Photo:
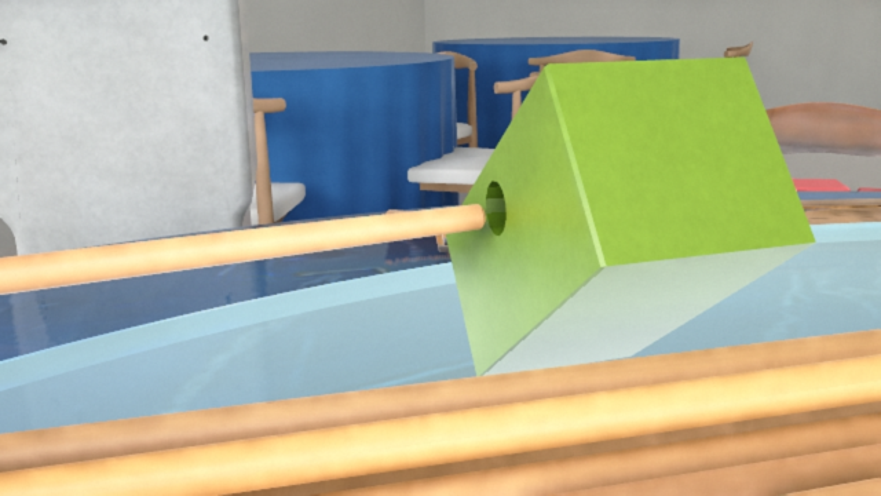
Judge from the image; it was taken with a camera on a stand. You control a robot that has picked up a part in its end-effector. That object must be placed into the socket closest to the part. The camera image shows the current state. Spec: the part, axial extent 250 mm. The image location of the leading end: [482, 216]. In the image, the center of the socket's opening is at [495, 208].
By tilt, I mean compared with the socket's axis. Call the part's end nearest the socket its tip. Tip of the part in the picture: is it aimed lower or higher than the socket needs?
higher
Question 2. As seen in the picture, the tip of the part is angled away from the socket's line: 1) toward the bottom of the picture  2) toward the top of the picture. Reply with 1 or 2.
2
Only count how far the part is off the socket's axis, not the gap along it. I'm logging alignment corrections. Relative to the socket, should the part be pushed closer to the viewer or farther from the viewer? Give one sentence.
It should be pushed closer to the viewer.
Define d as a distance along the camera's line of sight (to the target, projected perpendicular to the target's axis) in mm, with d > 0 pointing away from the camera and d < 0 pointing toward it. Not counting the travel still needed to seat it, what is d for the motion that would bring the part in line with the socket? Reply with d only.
-3
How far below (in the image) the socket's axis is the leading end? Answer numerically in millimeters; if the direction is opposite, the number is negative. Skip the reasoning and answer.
+1
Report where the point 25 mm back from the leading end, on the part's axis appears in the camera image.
[363, 230]
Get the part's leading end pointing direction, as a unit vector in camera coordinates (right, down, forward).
[0.95, -0.13, 0.29]
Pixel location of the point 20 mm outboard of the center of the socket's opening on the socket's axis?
[400, 216]
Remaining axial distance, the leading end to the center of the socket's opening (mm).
2 mm
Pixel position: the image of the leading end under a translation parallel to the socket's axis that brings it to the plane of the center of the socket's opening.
[491, 215]
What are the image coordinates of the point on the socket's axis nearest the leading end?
[486, 209]
